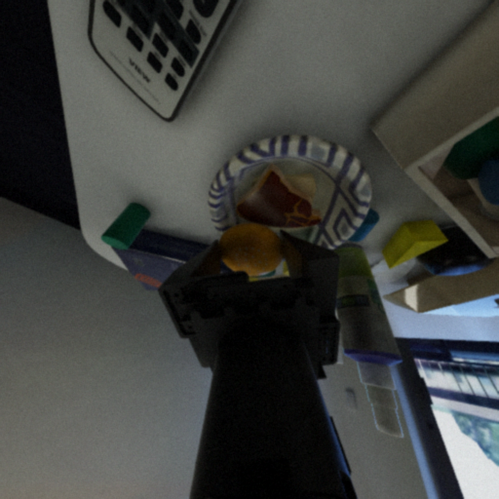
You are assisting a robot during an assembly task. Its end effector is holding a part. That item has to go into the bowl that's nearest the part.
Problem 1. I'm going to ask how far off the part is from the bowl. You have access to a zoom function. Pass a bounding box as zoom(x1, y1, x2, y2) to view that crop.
zoom(170, 60, 470, 360)
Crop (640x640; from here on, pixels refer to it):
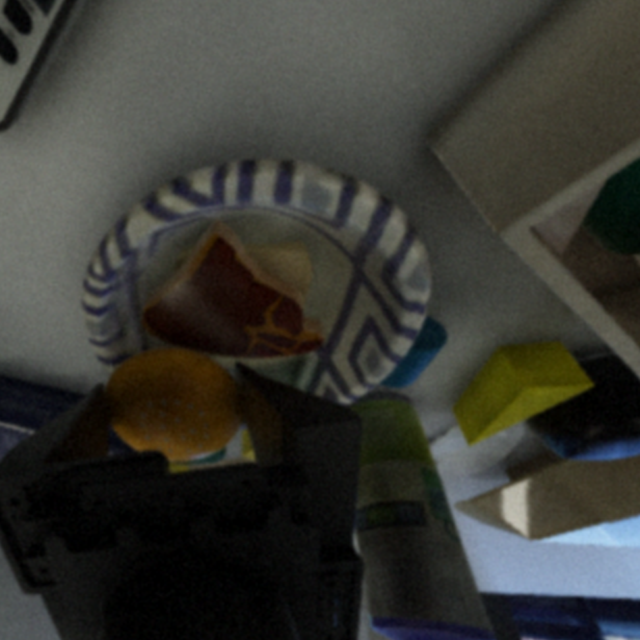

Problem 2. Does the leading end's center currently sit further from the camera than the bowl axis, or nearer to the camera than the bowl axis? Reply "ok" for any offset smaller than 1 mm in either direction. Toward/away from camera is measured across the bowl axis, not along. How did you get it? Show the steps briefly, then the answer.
Leading end at (173, 402), bowl at (236, 350)
Gap along the axis ≈ 12.2 mm
Pushed straight in, it lands at (176, 385)
Its miss has a component of 40.5 px further from the camera
Scale that way ≈ 1.26 px/mm
Offset = 40.5 / 1.26 = 32.1 mm
Answer: further

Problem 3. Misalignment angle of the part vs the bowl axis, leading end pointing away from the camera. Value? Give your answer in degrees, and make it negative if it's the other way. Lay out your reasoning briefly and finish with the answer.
If it were straight, the part would be seen about 56° from end-on
It's seen about 40° from end-on
Its back end leans 56 - 40 = 16° nearer to the camera, so its leading end points further from the camera
Answer: 16
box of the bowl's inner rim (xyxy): [98, 200, 402, 423]
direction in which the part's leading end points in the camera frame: [0.10, -0.64, 0.76]
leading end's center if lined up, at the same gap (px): (235, 369)
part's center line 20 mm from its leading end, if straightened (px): (168, 434)
